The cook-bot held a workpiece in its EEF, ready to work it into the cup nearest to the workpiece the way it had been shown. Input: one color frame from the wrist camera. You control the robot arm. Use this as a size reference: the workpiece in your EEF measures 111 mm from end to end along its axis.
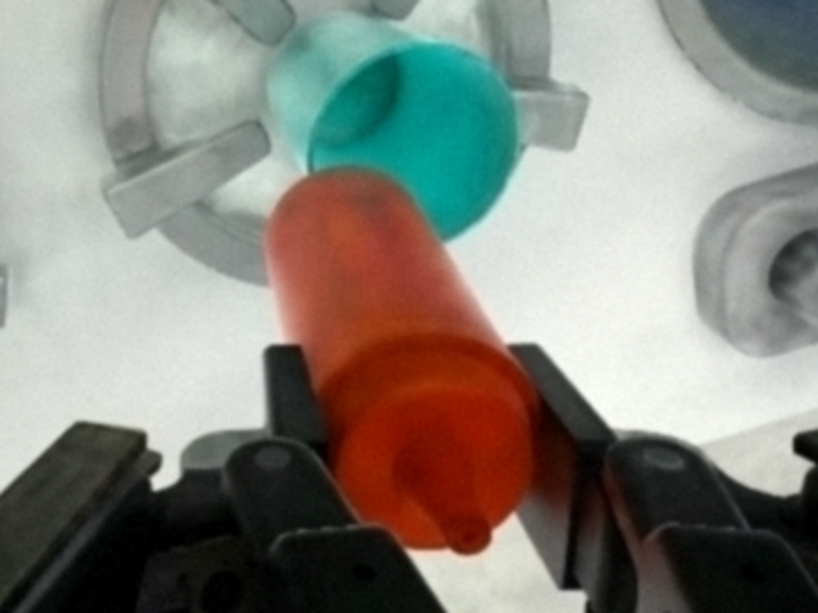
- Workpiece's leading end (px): (344, 240)
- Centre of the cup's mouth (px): (414, 152)
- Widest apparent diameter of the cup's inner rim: 214 px
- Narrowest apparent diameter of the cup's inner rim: 187 px
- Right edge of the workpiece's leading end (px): (424, 240)
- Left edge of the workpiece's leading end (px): (264, 240)
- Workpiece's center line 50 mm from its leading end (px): (381, 329)
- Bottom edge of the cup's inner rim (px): (405, 249)
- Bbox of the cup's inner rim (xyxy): [313, 50, 514, 248]
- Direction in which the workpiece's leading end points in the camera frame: [0.02, -0.33, 0.94]
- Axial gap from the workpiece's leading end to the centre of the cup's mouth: 4.0 mm
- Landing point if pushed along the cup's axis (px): (339, 233)
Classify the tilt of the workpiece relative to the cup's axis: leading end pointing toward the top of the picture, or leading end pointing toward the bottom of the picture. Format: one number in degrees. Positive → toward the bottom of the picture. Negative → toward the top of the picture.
4
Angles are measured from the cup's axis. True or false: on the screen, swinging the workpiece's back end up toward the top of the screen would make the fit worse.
True
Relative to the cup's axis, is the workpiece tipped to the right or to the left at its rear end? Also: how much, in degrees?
Left, 8°
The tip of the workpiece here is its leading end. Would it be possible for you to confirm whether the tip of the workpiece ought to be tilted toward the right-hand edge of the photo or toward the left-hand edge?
It ought to be tilted toward the left-hand edge.
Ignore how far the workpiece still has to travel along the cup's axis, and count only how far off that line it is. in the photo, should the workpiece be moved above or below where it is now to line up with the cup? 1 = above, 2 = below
1
